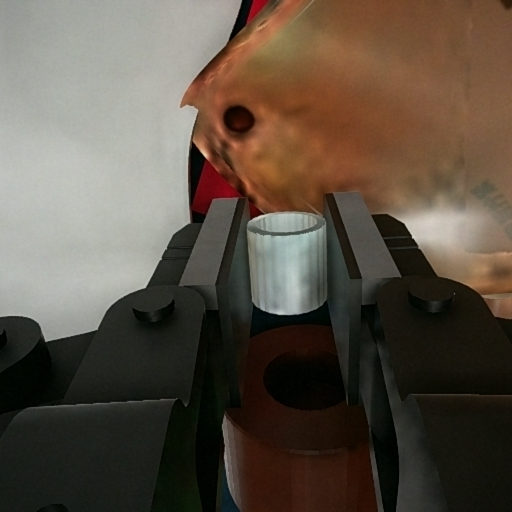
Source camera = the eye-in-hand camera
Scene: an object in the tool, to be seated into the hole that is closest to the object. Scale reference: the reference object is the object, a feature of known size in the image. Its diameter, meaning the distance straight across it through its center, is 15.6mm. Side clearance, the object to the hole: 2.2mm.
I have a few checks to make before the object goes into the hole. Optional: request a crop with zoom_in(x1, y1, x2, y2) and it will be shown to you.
zoom_in(160, 210, 420, 470)
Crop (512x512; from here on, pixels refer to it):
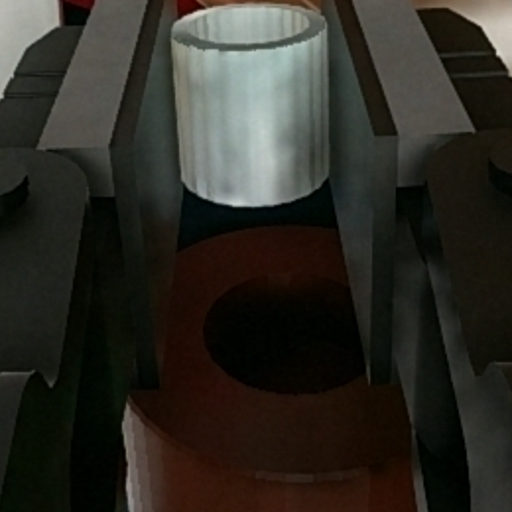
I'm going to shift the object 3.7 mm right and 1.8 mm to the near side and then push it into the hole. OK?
No. Swing the object's tail end 5° to the near side, pivoting on its leading end. Then make that move, and push it straight in.
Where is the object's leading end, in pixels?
(254, 174)
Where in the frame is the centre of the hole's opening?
(292, 328)
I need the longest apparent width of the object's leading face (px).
150 px
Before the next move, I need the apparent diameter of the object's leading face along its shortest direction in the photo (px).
67 px
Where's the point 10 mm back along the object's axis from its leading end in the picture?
(250, 85)
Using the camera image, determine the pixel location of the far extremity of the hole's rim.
(289, 272)
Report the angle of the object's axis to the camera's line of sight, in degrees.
63°
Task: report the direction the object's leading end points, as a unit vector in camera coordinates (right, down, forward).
[0.06, 0.93, 0.36]
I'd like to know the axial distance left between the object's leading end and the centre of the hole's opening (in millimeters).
19.1 mm
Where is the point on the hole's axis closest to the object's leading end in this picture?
(290, 183)
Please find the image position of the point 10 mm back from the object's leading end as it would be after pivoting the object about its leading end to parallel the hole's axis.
(252, 89)
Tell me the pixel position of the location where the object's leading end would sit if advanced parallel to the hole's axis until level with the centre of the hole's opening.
(259, 317)
